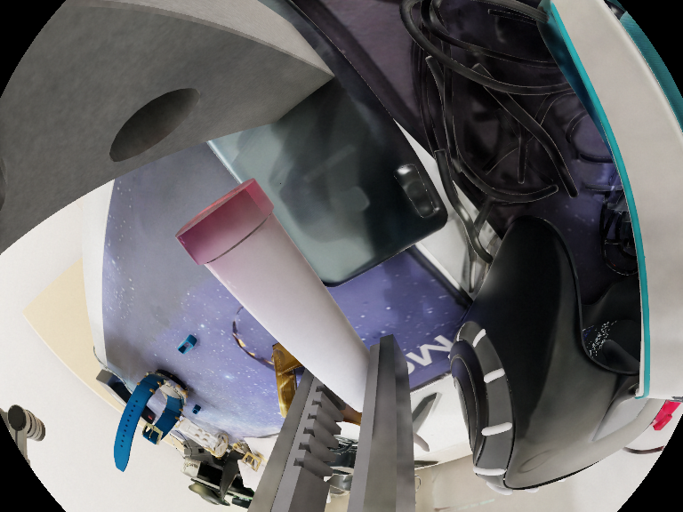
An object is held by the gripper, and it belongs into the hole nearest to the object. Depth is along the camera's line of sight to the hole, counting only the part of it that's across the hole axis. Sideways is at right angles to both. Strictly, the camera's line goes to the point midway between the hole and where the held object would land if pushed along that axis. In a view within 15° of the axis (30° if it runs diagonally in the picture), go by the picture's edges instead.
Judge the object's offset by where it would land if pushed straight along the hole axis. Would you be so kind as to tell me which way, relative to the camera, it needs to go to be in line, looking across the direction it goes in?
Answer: Toward the camera
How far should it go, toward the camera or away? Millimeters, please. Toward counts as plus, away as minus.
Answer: +2.7 mm
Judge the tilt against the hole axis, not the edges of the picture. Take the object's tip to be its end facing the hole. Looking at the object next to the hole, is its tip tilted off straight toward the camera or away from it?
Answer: Its tip is tilted off toward the camera.
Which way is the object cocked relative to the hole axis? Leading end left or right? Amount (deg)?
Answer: Right, 4 deg
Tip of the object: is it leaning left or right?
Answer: Right.
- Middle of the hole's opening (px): (155, 124)
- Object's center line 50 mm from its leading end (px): (346, 369)
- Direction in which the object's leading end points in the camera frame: [-0.46, -0.76, -0.46]
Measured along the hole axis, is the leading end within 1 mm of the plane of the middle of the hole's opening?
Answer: No
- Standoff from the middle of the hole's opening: 17.3 mm
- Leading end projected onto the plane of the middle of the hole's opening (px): (157, 130)
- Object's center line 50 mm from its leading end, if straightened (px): (370, 371)
